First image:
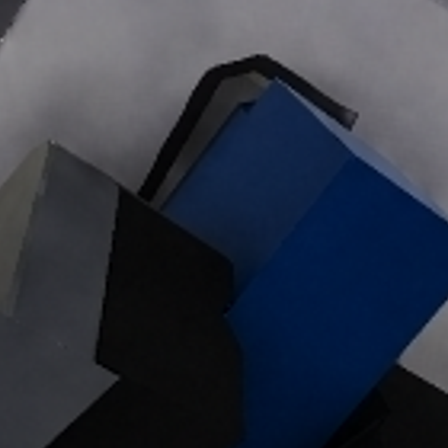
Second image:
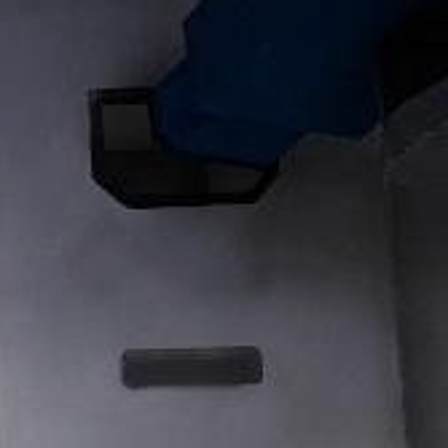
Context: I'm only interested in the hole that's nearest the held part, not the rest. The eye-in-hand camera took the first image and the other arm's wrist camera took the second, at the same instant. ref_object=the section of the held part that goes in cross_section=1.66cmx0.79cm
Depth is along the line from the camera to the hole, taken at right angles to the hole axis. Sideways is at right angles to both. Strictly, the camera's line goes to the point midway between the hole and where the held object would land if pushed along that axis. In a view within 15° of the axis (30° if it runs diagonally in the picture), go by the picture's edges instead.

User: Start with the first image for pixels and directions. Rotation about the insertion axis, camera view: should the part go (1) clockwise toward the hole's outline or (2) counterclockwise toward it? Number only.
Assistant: 2
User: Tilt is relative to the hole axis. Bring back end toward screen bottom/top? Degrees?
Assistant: Toward screen top, 14°
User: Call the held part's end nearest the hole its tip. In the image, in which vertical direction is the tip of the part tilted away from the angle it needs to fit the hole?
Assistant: Up
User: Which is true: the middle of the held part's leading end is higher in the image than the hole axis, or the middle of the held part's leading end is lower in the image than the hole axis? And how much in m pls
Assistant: higher, 0.0002 m
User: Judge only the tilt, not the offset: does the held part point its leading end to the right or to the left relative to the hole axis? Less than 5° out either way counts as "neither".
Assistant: neither
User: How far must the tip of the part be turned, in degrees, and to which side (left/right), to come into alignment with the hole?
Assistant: 3 degrees, right
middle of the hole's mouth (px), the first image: [235, 178]
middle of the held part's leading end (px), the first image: [230, 182]
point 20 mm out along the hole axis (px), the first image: [280, 211]
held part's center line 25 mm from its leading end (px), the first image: [309, 320]
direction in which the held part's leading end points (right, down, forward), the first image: [-0.20, -0.37, 0.91]
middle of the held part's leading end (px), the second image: [211, 135]
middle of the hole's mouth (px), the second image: [184, 146]
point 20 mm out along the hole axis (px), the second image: [294, 46]
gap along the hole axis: 0.0046 m
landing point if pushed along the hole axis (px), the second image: [189, 155]
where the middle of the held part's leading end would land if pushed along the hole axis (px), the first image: [222, 176]
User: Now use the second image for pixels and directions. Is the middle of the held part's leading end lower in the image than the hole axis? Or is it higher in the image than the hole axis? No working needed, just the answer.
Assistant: lower
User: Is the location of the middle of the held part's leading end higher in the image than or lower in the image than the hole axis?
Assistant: lower
